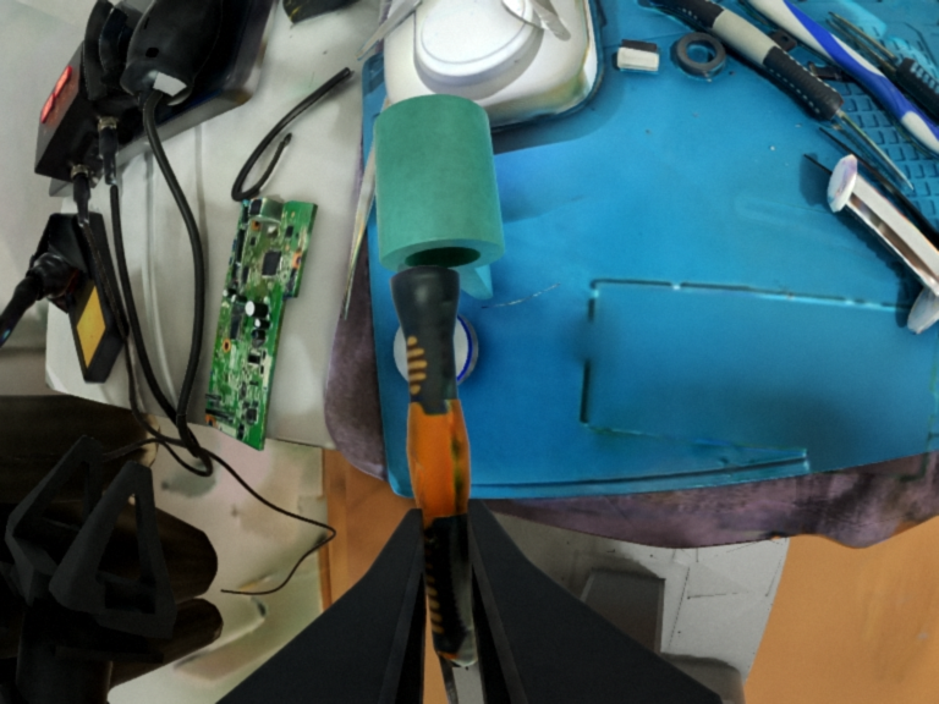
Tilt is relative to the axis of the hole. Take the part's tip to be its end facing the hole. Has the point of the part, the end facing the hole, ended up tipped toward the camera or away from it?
Away from it
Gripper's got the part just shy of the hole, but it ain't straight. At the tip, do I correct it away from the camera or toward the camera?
Toward
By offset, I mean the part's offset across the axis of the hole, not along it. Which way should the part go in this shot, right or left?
It should go right.
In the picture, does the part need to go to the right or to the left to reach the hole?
It needs to go to the right.
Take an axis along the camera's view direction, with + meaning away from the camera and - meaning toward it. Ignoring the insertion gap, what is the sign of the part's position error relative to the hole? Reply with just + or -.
-
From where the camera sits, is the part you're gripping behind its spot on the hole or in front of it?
In front
